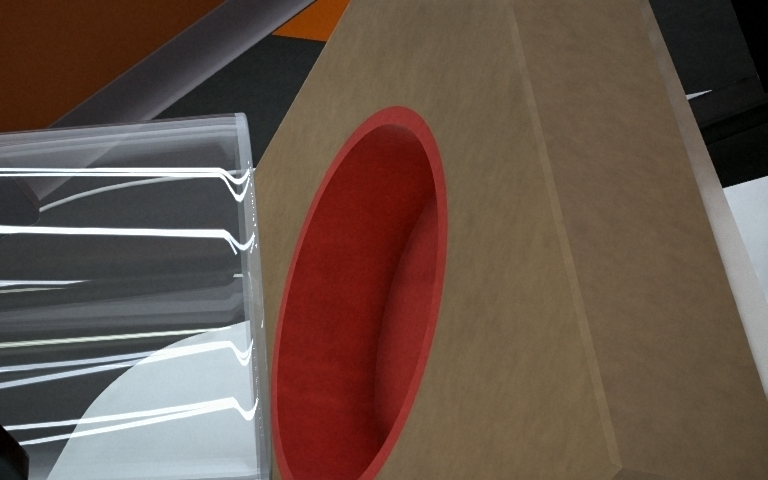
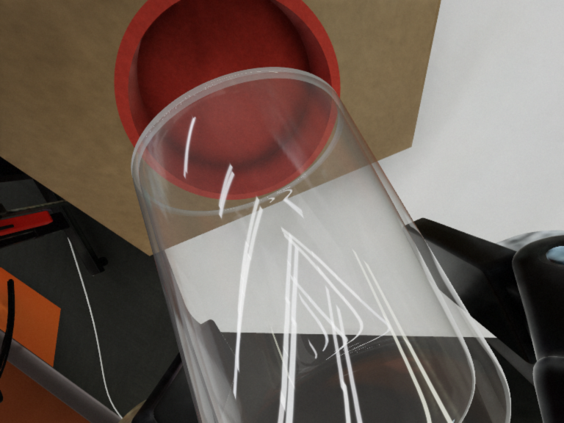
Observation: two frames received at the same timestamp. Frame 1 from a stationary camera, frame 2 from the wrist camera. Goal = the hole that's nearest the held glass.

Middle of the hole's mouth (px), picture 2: (242, 121)
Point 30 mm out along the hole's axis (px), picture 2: (257, 160)
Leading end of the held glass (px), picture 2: (248, 162)
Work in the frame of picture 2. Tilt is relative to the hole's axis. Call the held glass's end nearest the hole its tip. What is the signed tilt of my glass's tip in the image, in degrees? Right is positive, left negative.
-3.3°
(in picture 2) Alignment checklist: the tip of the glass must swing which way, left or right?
right
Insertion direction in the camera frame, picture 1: [0.90, 0.22, 0.38]
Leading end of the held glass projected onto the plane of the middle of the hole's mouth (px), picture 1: (333, 314)
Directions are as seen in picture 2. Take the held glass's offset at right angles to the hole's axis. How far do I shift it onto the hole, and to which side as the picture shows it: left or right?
3.4 mm to the right
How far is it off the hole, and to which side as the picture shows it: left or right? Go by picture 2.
3.4 mm to the left
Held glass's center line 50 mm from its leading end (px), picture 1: (25, 315)
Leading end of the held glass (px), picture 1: (258, 298)
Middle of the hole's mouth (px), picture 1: (349, 307)
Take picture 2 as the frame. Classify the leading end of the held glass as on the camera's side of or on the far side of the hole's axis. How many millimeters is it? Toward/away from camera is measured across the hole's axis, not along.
Far side, 8.0 mm
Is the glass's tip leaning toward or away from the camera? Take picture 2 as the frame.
It's leaning toward the camera.
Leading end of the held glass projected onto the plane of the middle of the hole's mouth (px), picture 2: (241, 139)
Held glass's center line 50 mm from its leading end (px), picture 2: (300, 280)
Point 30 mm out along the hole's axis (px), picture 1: (220, 279)
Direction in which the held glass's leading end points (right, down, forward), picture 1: [0.99, -0.07, 0.11]
